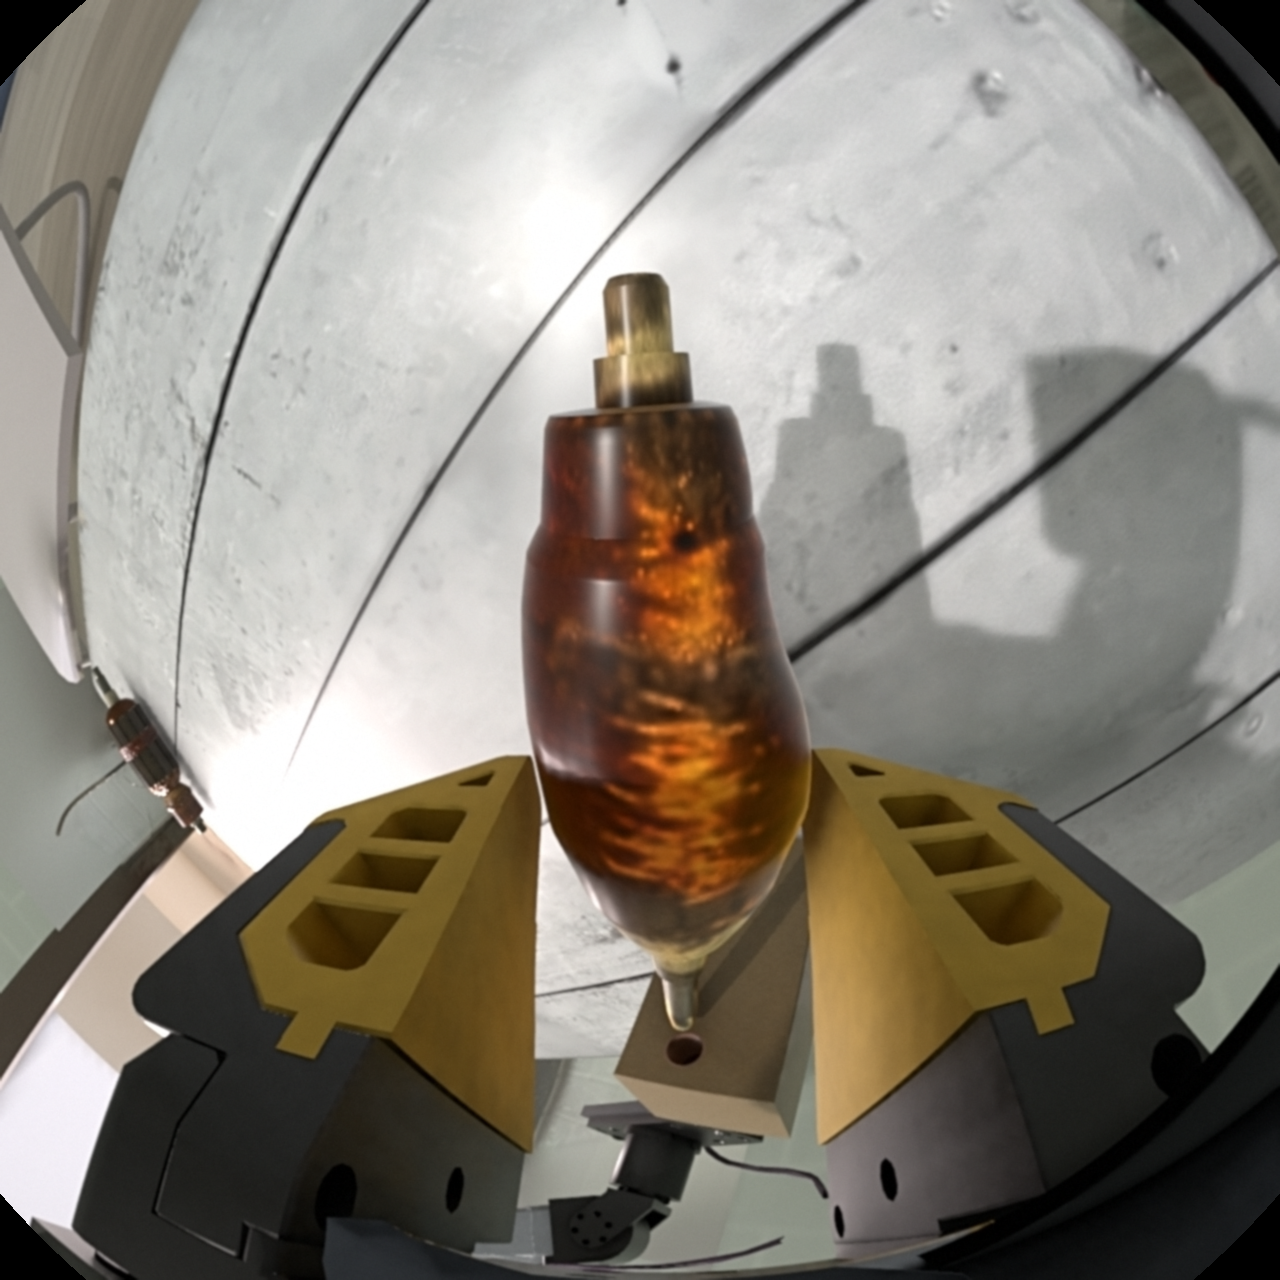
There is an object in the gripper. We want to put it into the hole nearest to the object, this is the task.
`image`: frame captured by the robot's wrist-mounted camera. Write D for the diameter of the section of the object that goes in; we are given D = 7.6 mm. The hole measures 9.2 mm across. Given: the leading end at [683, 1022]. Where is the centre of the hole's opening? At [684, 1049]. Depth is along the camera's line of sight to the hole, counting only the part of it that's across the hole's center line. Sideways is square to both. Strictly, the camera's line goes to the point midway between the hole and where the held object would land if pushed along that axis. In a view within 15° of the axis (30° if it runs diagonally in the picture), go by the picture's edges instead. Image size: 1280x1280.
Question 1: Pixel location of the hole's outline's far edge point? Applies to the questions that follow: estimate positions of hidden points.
[676, 1036]

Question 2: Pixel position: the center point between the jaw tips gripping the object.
[671, 771]

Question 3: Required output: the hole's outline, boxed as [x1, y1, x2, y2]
[666, 1033, 702, 1065]

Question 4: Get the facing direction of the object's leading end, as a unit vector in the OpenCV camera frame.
[0.09, 0.90, 0.43]

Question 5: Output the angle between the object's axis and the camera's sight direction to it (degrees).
27

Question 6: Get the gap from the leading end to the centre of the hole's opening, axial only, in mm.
1.3

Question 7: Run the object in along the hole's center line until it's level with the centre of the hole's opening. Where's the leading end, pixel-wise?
[684, 1024]

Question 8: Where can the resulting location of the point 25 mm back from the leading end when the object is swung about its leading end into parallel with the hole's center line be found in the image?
[655, 976]

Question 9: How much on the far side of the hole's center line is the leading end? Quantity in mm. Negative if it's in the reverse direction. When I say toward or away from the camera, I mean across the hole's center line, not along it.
6.5

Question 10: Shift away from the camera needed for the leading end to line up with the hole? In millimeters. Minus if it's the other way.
-6.5

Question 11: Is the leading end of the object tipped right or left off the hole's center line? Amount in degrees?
11 deg left

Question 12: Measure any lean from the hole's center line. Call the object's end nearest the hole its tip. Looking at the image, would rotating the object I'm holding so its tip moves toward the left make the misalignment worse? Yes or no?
Yes
